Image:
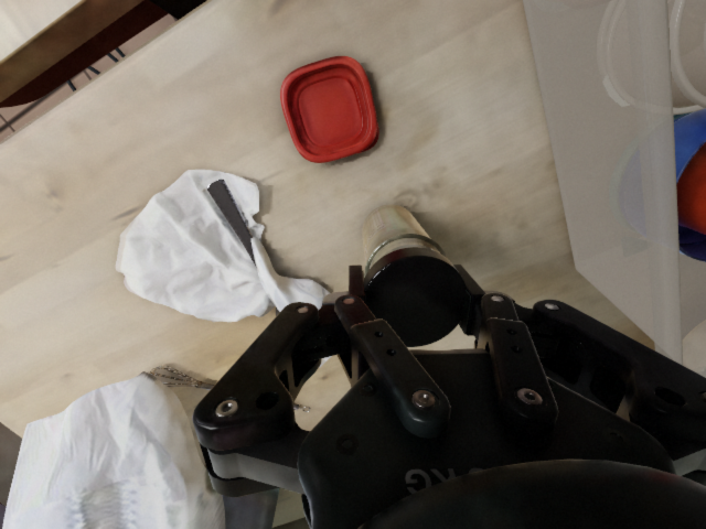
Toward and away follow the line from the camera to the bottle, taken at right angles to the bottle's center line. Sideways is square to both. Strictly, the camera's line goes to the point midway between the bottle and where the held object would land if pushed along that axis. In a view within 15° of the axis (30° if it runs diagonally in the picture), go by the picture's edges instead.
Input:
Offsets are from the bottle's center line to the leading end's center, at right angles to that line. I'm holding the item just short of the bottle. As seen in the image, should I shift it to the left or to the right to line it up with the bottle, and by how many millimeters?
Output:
To the right, 2.0 mm
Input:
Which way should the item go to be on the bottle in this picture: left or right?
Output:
right
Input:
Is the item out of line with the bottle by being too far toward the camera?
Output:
Yes
